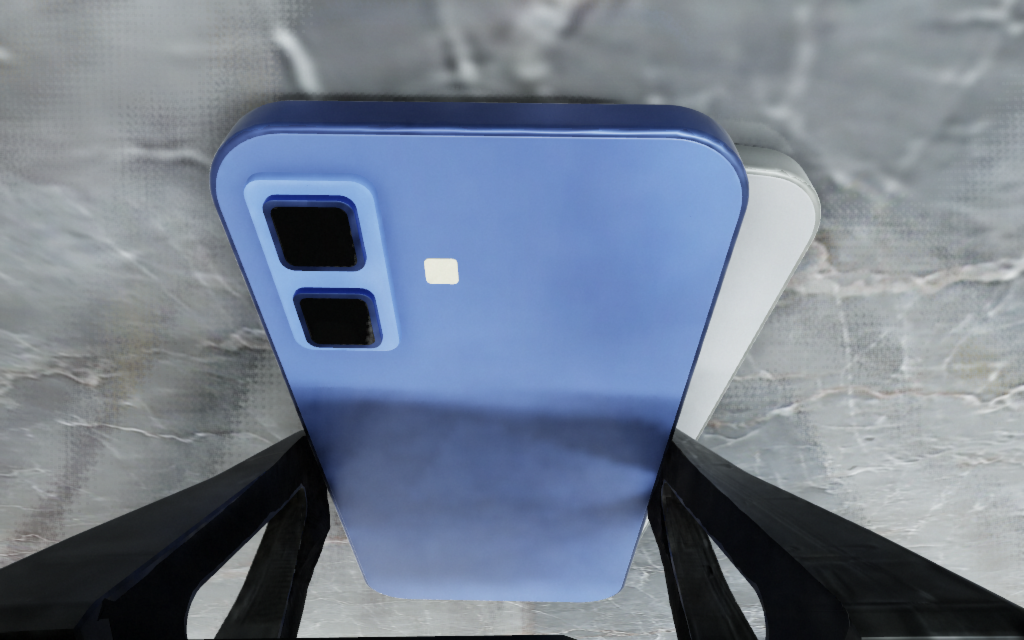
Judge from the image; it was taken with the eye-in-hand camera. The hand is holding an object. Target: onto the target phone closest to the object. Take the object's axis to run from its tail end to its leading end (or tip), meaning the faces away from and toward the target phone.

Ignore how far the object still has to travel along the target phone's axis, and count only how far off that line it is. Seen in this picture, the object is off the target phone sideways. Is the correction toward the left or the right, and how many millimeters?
Toward the right, 11.7 mm

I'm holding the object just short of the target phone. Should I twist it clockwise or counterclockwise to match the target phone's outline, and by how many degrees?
Clockwise, 6.2 degrees.

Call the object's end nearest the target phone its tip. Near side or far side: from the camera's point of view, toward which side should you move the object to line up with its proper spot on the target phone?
Far side

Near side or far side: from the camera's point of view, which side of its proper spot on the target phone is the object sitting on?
Near side

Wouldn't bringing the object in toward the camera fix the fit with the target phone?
No
